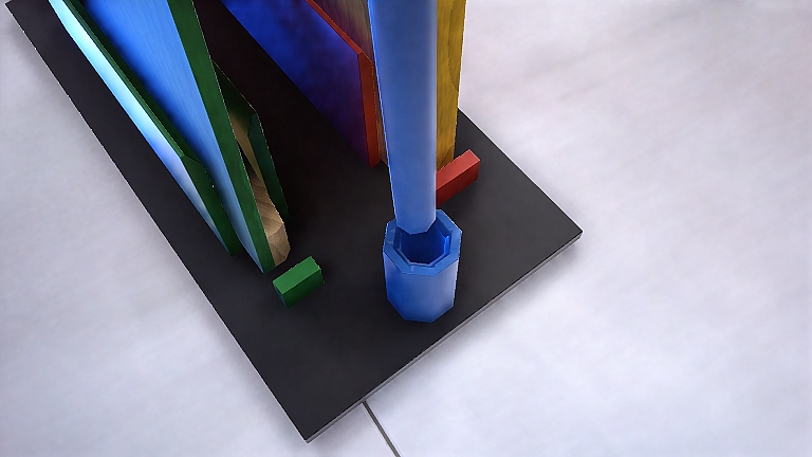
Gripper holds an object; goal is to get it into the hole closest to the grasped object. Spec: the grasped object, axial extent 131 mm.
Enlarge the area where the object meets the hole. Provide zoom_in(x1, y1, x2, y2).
zoom_in(350, 140, 510, 300)
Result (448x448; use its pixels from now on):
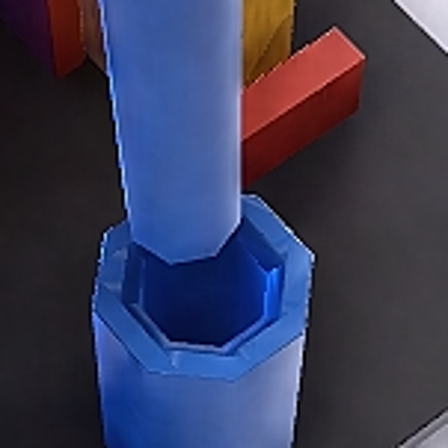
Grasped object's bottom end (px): (183, 224)
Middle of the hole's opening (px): (203, 280)
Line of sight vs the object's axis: 23°
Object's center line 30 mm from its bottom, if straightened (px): (182, 20)
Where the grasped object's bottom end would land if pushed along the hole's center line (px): (183, 244)
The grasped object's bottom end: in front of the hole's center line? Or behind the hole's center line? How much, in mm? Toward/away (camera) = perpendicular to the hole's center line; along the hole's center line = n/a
Behind, 3 mm
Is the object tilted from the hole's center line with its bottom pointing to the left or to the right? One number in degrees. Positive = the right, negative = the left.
1
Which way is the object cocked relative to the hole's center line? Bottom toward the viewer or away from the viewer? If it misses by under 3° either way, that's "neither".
Away
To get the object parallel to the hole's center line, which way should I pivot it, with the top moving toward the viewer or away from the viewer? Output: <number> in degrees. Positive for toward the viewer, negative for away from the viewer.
-6
